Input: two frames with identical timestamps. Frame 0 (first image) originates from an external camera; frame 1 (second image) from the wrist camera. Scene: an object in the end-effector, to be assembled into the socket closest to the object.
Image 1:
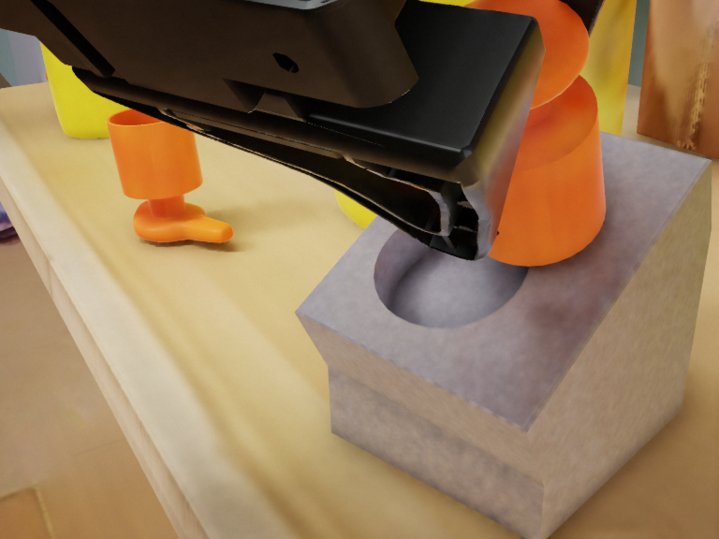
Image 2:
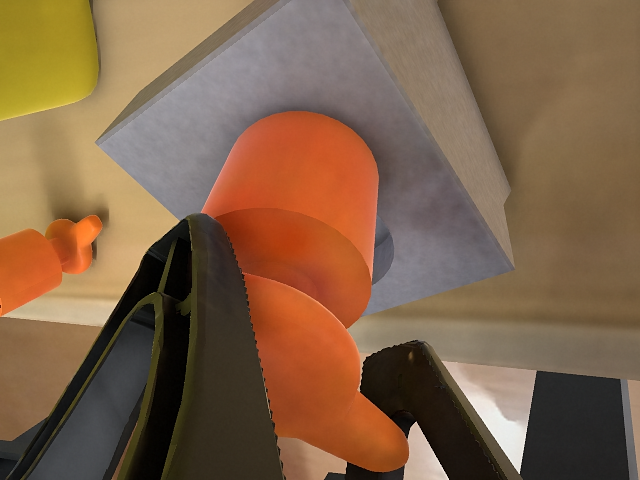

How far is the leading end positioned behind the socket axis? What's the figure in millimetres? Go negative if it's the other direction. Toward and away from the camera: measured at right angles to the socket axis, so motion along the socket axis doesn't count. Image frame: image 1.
7

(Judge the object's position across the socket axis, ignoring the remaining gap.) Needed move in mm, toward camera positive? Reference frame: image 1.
7 mm

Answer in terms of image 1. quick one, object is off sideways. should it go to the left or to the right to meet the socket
to the left

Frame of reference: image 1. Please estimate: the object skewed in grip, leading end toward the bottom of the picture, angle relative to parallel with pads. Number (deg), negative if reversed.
12

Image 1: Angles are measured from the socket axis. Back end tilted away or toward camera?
toward

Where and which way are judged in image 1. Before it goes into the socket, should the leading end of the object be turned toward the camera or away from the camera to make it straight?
toward

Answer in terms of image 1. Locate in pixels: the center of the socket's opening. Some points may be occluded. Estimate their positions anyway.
(450, 262)

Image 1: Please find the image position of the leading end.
(532, 209)

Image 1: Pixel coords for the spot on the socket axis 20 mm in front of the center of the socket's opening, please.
(429, 205)

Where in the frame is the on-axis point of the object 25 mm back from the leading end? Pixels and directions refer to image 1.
(524, 133)

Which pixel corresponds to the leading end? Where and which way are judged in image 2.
(302, 181)

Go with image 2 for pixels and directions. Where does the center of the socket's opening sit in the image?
(319, 248)

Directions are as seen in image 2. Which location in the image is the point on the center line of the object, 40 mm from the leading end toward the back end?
(274, 324)

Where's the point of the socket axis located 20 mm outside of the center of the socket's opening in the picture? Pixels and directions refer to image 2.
(306, 311)

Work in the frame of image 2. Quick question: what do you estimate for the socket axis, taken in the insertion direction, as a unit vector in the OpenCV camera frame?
[0.15, -0.69, 0.71]

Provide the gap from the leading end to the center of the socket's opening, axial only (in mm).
2 mm

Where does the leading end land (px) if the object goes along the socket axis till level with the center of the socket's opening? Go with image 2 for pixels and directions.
(304, 175)

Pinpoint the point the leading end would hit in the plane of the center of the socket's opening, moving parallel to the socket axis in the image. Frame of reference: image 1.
(533, 216)
